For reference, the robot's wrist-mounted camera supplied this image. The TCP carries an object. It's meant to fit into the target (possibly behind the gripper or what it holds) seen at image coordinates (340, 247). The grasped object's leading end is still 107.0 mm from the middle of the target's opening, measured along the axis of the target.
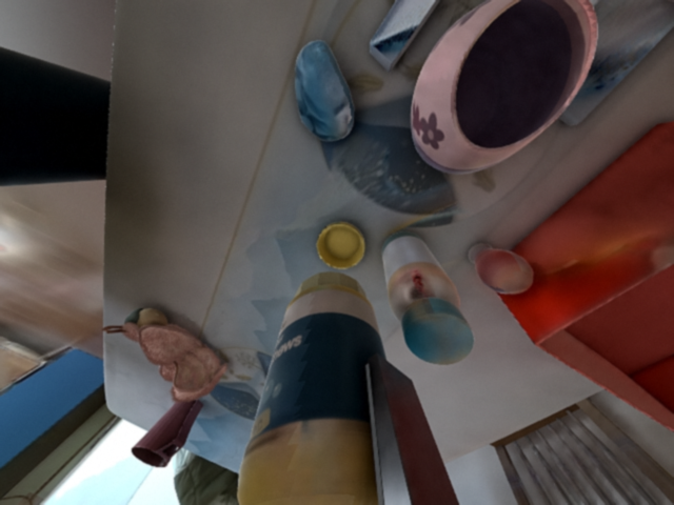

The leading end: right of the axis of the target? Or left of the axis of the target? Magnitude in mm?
5.4 mm right
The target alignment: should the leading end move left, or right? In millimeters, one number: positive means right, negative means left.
-5.4
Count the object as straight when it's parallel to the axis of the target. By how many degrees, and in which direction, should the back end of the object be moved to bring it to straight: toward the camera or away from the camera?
2°, toward the camera
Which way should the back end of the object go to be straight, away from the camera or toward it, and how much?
Toward the camera, 2 degrees.
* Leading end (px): (330, 299)
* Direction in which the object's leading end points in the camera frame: [-0.02, -0.47, 0.88]
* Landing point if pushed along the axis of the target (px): (344, 247)
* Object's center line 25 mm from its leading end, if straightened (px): (324, 322)
